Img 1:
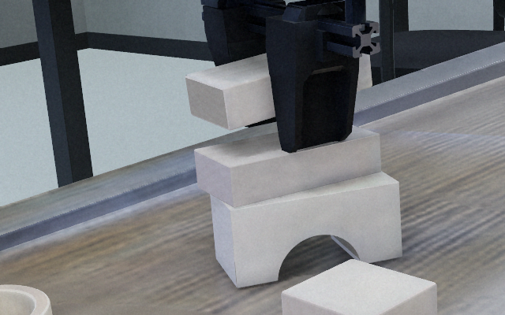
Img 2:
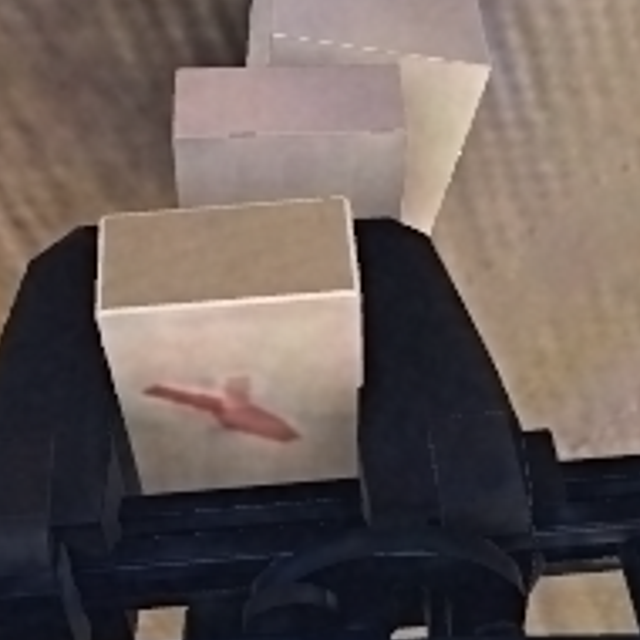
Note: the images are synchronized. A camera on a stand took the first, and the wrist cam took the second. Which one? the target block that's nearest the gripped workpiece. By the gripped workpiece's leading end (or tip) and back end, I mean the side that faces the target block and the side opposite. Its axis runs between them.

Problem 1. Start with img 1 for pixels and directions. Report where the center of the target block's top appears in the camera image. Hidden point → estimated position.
(287, 141)
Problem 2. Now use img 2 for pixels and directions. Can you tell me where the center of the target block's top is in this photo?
(291, 303)
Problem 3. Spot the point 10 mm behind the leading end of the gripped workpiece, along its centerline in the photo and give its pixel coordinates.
(248, 424)
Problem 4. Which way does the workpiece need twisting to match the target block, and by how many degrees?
Clockwise, 3°
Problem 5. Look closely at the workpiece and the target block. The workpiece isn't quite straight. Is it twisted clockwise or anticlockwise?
anticlockwise
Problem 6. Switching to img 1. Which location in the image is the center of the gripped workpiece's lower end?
(282, 101)
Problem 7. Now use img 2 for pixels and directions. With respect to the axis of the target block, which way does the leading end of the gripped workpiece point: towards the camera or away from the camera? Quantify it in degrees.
4° towards
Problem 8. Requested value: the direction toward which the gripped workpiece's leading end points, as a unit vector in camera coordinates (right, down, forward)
[-0.06, -0.78, 0.62]
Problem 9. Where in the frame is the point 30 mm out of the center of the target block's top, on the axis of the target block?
(298, 476)
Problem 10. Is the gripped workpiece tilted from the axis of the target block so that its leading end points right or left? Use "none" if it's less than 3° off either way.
none
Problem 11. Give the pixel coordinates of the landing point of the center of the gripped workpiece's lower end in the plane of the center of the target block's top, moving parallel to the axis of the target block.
(245, 290)
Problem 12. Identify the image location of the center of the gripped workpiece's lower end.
(245, 361)
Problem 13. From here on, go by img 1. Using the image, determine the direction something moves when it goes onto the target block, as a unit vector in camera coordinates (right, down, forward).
[0.08, 0.96, 0.27]
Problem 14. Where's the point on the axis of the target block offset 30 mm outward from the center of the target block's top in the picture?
(281, 58)
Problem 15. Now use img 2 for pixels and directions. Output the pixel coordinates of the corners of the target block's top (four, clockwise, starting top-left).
(168, 135), (411, 129), (388, 435), (198, 440)
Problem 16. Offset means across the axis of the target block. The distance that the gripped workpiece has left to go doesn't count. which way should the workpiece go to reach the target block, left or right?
right
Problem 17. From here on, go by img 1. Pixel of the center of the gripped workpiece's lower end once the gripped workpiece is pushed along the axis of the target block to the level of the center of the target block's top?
(284, 136)
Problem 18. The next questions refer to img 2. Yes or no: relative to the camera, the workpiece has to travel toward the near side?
No
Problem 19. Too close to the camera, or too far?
Too close.
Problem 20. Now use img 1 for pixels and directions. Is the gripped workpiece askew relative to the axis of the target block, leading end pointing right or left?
right
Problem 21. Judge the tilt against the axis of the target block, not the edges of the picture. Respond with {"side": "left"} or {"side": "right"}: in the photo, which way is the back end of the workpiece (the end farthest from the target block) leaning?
{"side": "left"}
